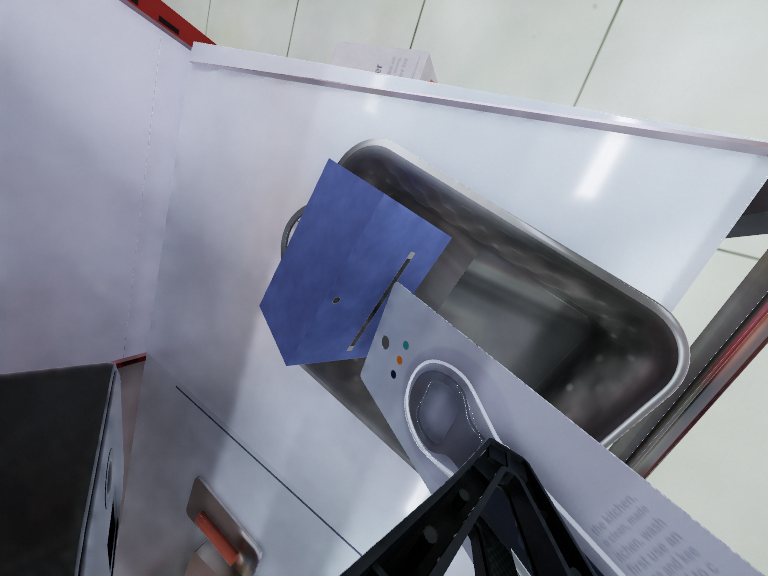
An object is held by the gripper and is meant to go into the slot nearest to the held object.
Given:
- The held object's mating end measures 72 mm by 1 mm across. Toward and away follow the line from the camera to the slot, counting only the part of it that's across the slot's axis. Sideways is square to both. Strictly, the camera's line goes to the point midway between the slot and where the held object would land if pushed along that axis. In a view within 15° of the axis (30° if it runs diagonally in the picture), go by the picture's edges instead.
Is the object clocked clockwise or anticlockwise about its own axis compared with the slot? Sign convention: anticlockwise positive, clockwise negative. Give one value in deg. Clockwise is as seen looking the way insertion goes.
+10
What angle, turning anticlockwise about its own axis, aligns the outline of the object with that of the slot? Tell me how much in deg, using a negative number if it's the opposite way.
-10
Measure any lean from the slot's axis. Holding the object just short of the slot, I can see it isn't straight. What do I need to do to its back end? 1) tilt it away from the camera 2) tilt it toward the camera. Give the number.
1
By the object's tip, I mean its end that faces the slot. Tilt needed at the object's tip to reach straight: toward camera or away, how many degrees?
Toward, 13°
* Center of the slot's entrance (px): [378, 305]
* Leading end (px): [376, 331]
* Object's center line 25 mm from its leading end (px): [397, 358]
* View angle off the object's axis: 48 degrees
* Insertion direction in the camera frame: [-0.57, -0.58, 0.58]
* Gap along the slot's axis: 15.6 mm
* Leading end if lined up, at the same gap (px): [392, 320]
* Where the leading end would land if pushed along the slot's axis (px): [363, 315]
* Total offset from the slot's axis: 12.3 mm
